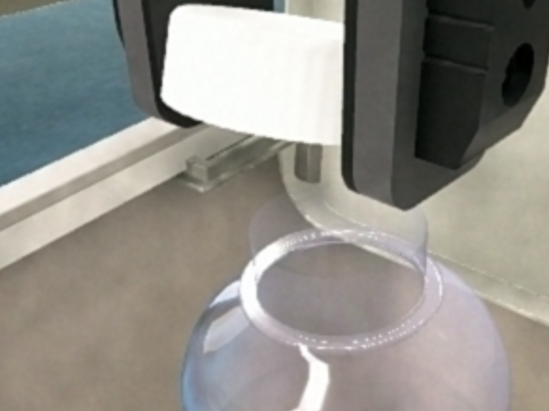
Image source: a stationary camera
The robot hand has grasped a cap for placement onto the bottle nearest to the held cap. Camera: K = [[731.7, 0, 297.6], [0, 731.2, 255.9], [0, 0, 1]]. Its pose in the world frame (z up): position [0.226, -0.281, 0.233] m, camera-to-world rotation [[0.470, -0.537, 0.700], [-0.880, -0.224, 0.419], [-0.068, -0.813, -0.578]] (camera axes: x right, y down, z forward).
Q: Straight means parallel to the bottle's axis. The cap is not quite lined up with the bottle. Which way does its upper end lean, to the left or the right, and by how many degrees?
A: To the right, 13°
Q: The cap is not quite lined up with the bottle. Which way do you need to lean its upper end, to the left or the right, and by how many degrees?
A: To the left, 13°
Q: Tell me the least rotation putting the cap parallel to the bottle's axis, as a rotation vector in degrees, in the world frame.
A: [-5, -18, 0]
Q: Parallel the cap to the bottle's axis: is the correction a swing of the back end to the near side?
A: Yes
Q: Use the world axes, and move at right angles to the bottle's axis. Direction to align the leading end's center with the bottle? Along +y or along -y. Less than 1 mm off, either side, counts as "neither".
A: -y
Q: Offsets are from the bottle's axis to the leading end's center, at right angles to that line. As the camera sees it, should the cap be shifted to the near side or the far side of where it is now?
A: the far side
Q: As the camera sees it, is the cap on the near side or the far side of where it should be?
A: the near side
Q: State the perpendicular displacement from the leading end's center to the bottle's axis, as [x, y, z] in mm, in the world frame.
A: [4.1, -4.4, 0.0]
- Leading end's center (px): [287, 113]
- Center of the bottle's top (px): [339, 279]
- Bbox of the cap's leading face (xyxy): [160, 86, 410, 147]
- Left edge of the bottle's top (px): [237, 285]
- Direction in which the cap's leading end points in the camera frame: [-0.15, 0.92, 0.36]
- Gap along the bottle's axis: 28.1 mm
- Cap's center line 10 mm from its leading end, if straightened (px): [280, 35]
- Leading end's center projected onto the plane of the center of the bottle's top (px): [301, 287]
